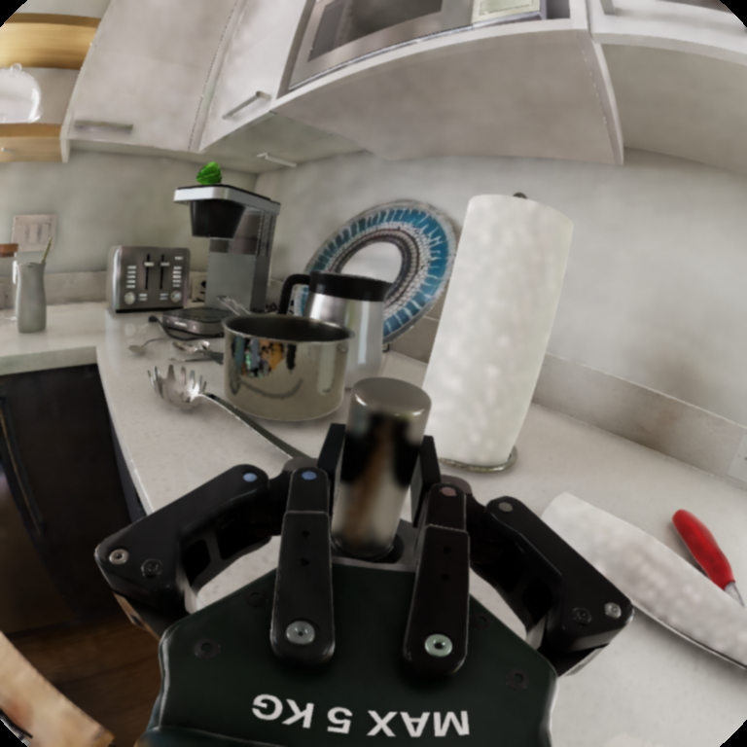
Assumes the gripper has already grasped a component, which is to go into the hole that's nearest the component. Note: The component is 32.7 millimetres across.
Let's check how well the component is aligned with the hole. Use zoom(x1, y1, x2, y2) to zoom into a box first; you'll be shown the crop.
zoom(210, 320, 540, 650)
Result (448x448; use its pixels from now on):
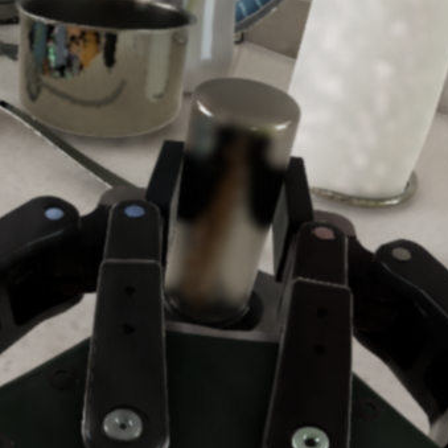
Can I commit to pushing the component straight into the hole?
Not yet. Tilt the component's tail end 5° away from the viewer, pivoting on its bottom. Move the component 5.8 mm to the right. Then push it straight in.
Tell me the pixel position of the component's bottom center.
[205, 295]
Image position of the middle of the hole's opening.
[219, 304]
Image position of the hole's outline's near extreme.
[213, 335]
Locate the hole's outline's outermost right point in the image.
[263, 312]
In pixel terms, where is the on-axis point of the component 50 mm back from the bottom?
[228, 189]
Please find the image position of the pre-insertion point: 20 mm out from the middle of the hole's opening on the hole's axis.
[228, 264]
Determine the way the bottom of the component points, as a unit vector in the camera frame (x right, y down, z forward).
[-0.16, 0.92, 0.36]
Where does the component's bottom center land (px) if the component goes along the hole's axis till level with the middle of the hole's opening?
[204, 301]
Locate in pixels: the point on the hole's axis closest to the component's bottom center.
[221, 297]
